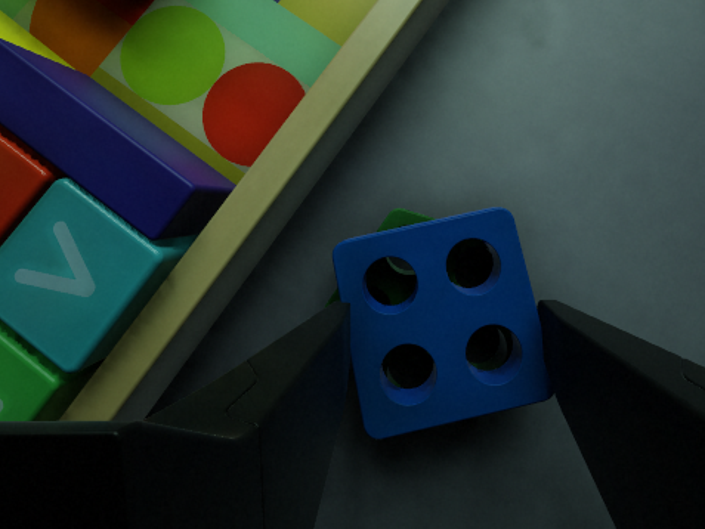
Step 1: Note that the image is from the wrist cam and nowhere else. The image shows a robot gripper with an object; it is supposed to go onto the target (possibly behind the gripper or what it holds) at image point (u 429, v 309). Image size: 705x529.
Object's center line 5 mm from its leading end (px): (440, 315)
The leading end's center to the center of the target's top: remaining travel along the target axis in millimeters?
Unclear from nearly end-on: roughly 0 to 12 mm. A side view would settle it.
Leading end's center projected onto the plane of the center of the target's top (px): (437, 306)
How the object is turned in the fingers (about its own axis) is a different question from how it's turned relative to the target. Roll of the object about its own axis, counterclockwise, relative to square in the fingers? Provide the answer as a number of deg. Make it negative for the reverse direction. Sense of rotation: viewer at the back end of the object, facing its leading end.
11.7
